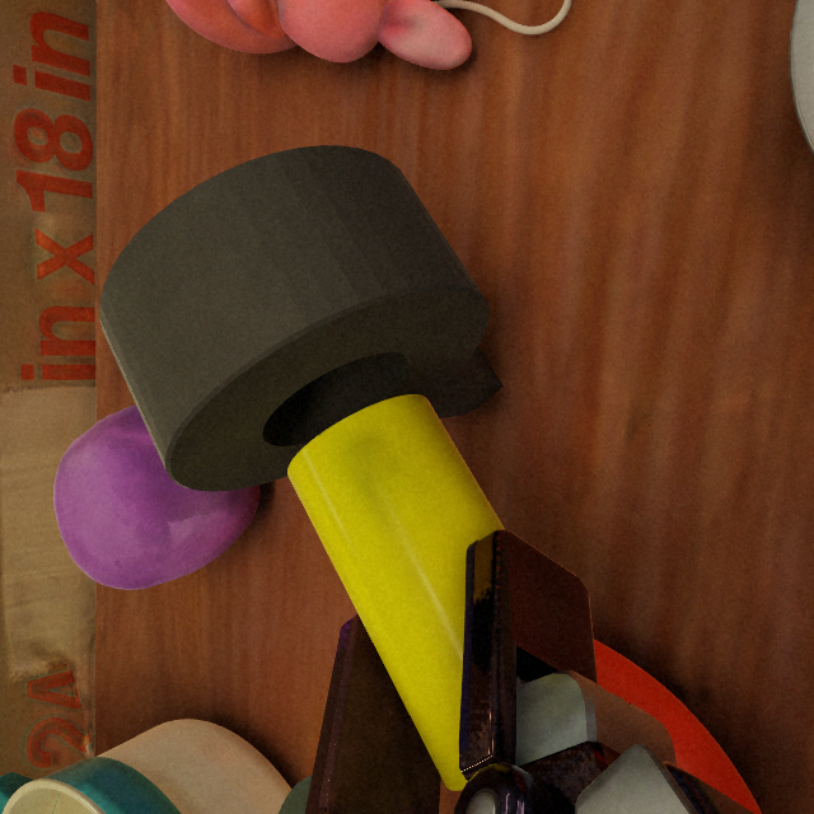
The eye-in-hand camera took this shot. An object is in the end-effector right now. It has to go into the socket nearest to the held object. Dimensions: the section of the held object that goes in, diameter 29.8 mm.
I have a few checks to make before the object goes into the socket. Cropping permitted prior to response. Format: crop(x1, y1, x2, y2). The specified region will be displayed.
crop(190, 280, 600, 690)
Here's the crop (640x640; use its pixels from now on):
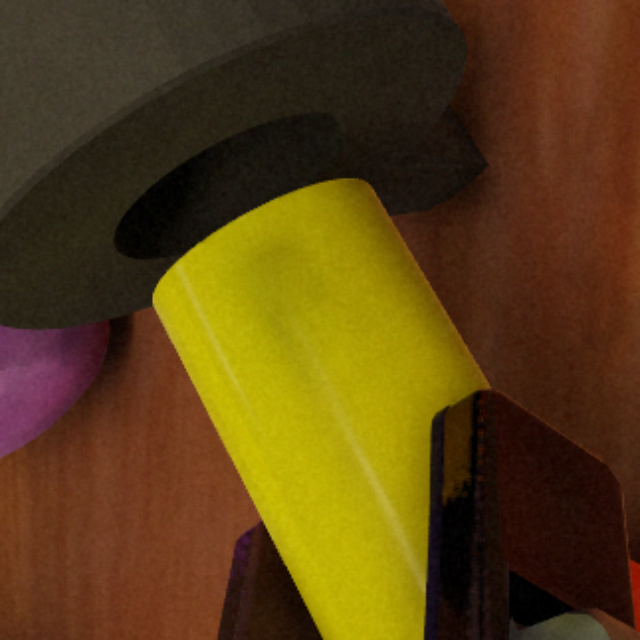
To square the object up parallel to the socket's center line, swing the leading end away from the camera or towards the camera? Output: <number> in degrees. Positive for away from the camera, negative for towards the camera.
0
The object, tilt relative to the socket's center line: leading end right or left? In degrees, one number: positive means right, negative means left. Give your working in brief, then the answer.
Leading end at (263, 245)
30 mm back along its center line: (385, 469)
If it were straight, that would be at (386, 468)
The difference has a component of 1.2 px left
At about 8.88 px/mm, that's 1.2 / 8.88 = 0.1 mm
Its tail end leans asin(0.1 / 30) = 0° that way
So: 0
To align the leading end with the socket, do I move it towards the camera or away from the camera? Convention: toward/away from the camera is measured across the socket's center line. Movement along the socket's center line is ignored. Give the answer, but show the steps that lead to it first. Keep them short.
Leading end at (263, 245), socket at (233, 189)
Gap along the axis ≈ 7.5 mm
Pushed straight in, it lands at (235, 194)
Its miss has a component of 4.7 px away from the camera
Scale that way ≈ 2.75 px/mm
Offset = 4.7 / 2.75 = 1.7 mm
So: Towards
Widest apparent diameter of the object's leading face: 248 px
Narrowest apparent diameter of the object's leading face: 69 px
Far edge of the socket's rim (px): (252, 224)
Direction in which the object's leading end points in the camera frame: [-0.48, -0.83, 0.28]
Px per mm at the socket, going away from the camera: 2.8
